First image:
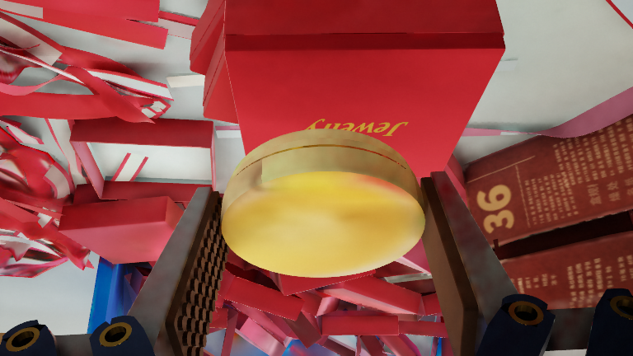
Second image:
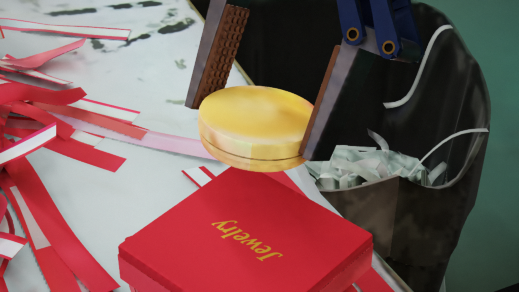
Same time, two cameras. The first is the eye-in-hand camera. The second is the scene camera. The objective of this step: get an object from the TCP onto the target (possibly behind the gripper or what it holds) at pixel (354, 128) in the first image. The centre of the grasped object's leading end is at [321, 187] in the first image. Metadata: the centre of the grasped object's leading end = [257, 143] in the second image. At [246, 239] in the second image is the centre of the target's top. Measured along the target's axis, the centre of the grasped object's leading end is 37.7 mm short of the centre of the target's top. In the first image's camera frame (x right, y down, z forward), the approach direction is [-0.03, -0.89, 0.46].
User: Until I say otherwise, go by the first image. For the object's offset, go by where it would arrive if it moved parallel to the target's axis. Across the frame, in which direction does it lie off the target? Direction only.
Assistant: left

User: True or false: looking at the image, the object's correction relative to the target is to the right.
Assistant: True

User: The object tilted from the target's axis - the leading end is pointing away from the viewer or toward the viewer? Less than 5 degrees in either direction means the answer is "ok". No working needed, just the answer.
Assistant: Away

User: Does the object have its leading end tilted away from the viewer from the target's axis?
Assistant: Yes

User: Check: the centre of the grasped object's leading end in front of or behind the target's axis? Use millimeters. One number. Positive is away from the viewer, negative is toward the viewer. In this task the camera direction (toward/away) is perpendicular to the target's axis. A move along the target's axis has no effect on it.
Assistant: -26.4

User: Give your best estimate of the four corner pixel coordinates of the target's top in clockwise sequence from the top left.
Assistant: [222, 51], [508, 48], [440, 178], [249, 181]

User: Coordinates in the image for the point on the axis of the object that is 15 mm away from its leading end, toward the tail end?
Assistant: [323, 228]

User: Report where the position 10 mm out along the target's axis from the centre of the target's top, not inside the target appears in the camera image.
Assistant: [356, 150]

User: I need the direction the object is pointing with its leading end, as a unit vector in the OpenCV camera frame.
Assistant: [-0.02, -0.80, 0.60]

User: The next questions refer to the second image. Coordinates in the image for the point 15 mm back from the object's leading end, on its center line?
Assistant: [260, 116]

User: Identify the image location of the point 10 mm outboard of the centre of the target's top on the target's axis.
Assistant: [246, 224]

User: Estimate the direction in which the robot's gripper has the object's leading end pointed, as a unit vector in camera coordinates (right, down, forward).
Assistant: [-0.10, 0.86, 0.50]

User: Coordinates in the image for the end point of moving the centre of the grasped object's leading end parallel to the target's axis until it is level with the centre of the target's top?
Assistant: [257, 201]

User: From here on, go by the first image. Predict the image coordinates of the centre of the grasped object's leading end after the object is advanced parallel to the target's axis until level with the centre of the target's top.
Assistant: [317, 89]
